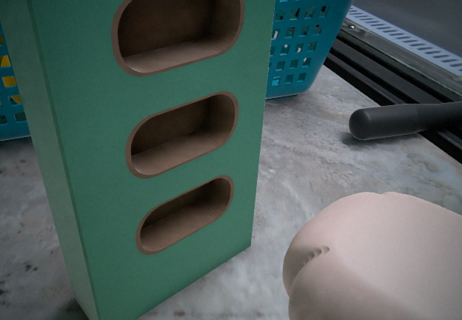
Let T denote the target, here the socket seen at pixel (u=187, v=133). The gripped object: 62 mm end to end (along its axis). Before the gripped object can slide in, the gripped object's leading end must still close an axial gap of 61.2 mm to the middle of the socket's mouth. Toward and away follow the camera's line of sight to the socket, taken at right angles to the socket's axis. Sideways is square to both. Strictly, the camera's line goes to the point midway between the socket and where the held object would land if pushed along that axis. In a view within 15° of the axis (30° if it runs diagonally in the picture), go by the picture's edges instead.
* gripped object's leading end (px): (307, 233)
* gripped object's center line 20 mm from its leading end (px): (394, 283)
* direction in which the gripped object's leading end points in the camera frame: [-0.73, -0.38, 0.57]
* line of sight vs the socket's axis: 46 degrees
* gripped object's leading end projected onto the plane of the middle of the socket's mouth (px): (151, 119)
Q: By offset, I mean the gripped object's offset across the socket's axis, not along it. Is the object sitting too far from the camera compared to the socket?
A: No
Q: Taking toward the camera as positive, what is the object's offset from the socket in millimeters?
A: 16 mm
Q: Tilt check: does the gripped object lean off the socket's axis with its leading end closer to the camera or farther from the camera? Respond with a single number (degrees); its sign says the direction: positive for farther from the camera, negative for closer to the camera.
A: -1
